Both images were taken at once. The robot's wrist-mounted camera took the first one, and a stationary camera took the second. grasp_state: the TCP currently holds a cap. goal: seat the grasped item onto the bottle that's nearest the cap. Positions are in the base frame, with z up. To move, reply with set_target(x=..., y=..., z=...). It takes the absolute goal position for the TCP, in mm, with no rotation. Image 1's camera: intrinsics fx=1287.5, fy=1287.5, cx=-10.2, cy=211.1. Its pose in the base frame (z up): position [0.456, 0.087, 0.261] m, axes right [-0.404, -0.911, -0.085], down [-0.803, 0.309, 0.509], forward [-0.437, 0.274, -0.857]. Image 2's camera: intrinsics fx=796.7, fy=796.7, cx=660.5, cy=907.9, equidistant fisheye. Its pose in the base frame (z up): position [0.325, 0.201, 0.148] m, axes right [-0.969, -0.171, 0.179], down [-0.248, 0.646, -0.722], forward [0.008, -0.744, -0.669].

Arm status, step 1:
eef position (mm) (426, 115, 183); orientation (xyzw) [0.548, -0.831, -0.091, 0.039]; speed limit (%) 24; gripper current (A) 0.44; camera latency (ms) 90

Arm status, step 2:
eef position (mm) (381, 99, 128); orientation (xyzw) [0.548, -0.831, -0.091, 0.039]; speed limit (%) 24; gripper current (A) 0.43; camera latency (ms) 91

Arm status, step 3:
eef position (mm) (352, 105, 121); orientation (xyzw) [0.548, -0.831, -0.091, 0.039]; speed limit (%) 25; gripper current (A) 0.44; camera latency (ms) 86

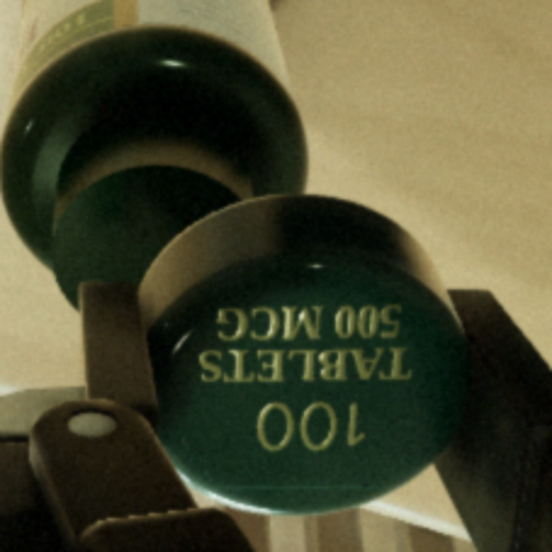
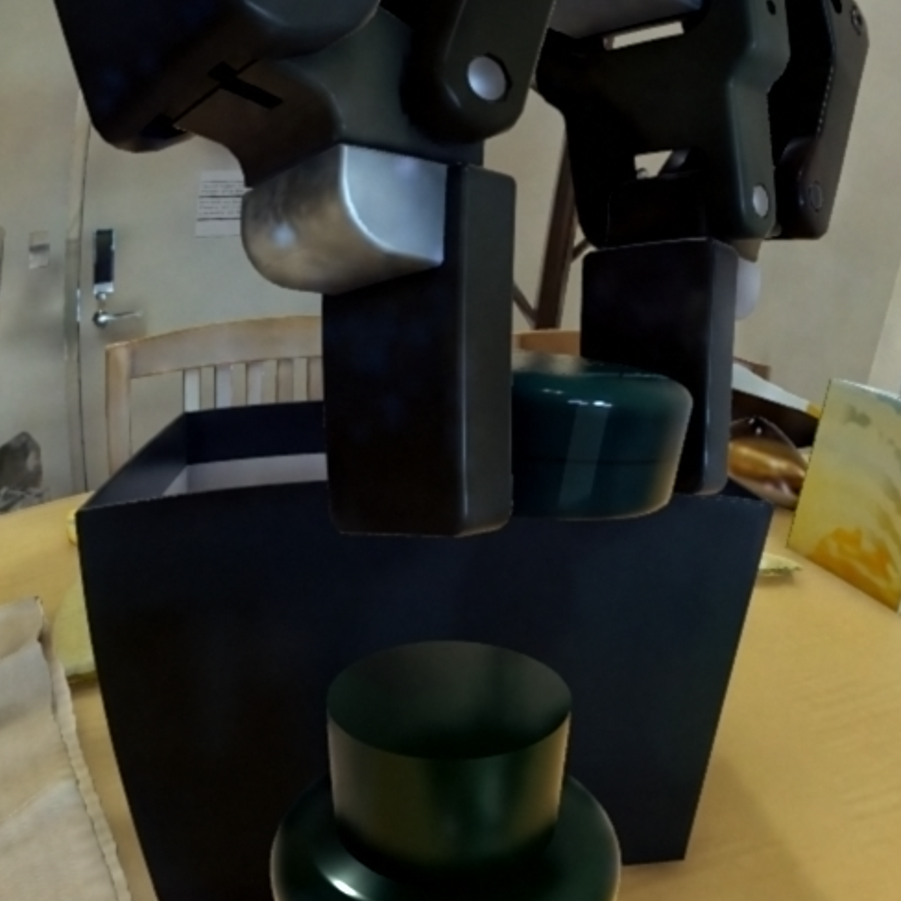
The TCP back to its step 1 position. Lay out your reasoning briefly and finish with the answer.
Now at (352, 105, 121)
Move by (74, 10, 62)
x: 352 + 74 = 426
y: 105 + 10 = 115
z: 121 + 62 = 183
Answer: set_target(x=426, y=115, z=183)
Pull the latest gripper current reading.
0.44 A
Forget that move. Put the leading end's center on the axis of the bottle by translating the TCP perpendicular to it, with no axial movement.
set_target(x=353, y=122, z=121)
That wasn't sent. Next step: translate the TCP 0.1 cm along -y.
set_target(x=352, y=104, z=121)
